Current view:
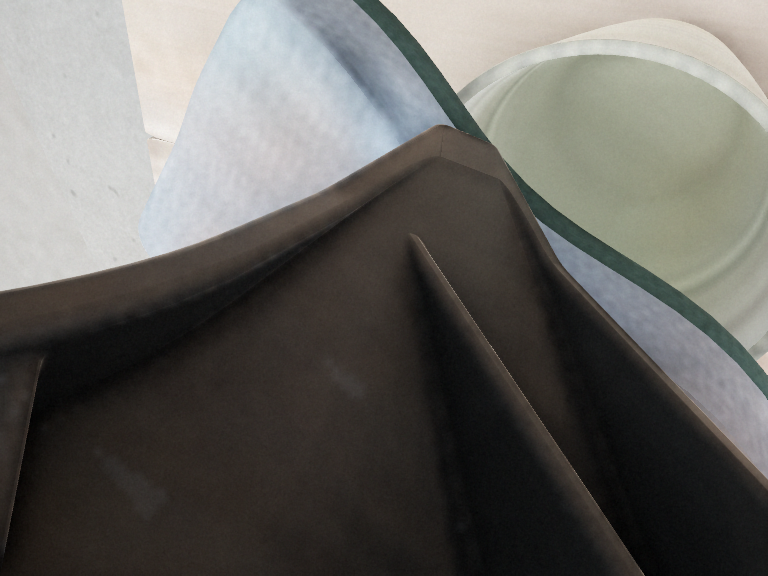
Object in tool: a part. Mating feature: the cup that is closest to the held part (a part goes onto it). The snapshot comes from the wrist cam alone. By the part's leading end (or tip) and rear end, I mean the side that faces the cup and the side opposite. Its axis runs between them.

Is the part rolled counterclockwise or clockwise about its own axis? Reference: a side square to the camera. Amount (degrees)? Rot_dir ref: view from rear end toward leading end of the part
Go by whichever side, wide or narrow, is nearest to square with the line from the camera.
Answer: 6 degrees clockwise

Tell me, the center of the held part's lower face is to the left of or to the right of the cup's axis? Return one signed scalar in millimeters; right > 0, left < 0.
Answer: -16.7

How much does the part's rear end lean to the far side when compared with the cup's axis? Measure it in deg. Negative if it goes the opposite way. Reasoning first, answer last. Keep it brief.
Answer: Leading end at [459, 292]
10 mm back along its center line: [437, 316]
If it were straight, that would be at [440, 319]
The difference has a component of 0.7 px to the near side
At about 3.95 px/mm, that's 0.7 / 3.95 = 0.2 mm
Its rear end leans asin(0.2 / 10) = 1° that way, so its leading end points to the far side
Final answer: -1

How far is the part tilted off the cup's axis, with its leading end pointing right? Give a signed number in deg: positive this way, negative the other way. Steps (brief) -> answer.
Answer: Leading end at [459, 292]
10 mm back along its center line: [437, 316]
If it were straight, that would be at [440, 319]
The difference has a component of 3.5 px left
At about 5.24 px/mm, that's 3.5 / 5.24 = 0.7 mm
Its rear end leans asin(0.7 / 10) = 4° that way, so its leading end points right
Final answer: 4

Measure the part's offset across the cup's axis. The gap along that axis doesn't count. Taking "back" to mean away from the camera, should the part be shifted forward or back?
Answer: forward

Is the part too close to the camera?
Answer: No.

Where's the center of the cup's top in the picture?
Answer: [583, 248]

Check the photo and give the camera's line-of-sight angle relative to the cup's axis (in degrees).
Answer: 30

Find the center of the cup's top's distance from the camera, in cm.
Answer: 13.2 cm

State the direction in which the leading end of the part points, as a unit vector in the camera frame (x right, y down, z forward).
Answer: [0.49, -0.46, 0.74]

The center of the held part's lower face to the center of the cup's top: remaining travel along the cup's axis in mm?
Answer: 10.4 mm

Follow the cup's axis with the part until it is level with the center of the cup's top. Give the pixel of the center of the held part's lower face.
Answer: [476, 267]
